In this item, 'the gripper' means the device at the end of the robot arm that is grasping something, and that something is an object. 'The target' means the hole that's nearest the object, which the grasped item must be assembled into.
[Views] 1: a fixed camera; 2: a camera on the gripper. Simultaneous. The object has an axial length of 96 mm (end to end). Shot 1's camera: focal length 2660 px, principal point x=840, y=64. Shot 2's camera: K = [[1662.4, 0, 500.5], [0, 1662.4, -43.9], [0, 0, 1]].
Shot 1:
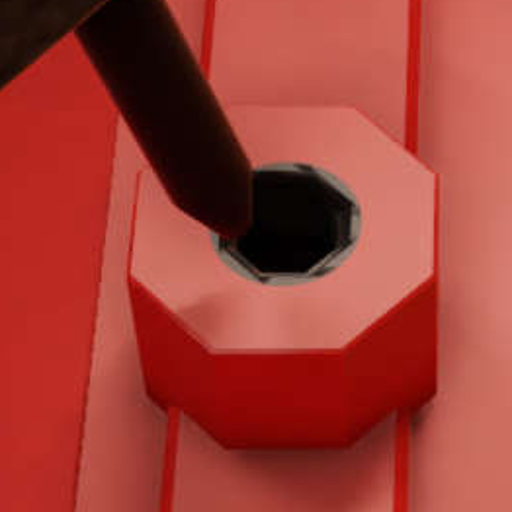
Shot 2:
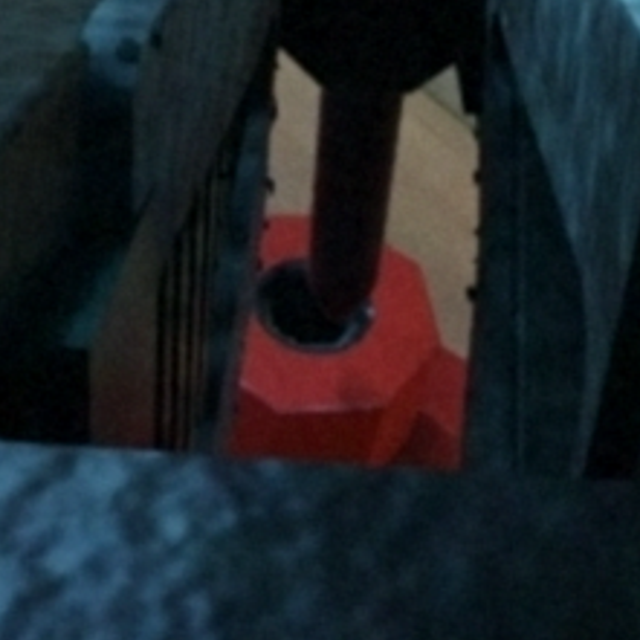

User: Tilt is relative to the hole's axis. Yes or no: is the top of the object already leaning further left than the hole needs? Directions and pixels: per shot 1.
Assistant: yes
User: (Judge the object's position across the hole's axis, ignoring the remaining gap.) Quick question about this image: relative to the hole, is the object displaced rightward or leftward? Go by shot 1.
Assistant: It's displaced leftward.
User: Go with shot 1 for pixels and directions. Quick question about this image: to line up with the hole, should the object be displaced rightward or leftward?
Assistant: It should be displaced rightward.
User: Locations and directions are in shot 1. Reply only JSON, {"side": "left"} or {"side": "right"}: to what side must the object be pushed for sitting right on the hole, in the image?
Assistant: {"side": "right"}
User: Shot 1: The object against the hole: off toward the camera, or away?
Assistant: toward the camera
